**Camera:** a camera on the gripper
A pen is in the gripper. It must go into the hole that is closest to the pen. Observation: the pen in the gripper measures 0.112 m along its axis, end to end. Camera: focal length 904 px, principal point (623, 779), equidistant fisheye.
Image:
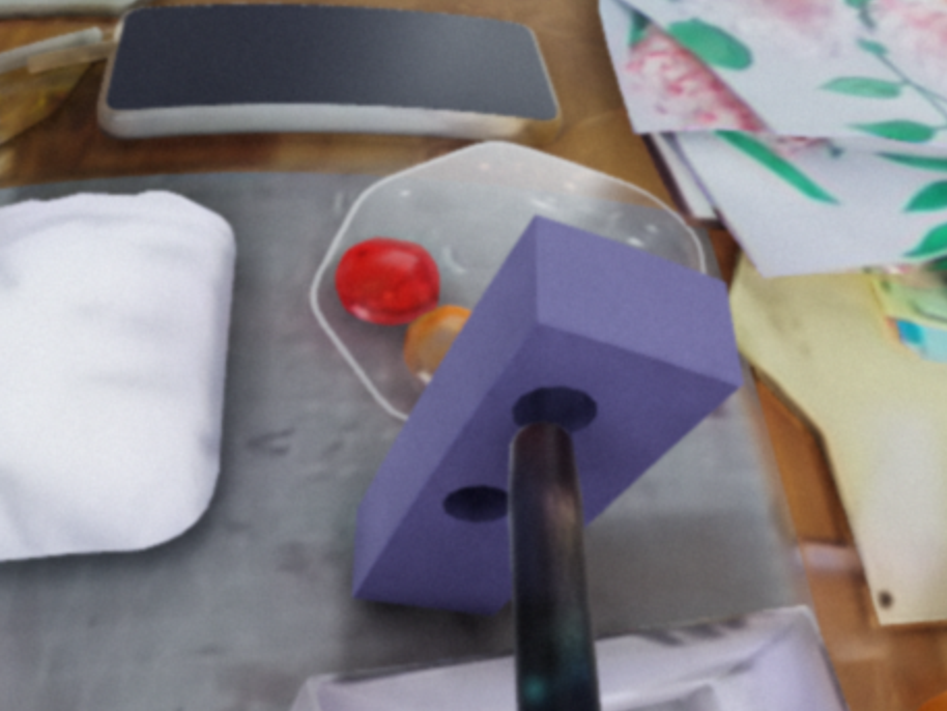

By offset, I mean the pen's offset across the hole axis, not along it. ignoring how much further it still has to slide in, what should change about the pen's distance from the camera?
make it farther

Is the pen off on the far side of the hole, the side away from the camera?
No

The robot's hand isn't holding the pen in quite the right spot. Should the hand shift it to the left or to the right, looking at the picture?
It should shift it to the right.

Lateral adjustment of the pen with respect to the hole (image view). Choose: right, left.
Right
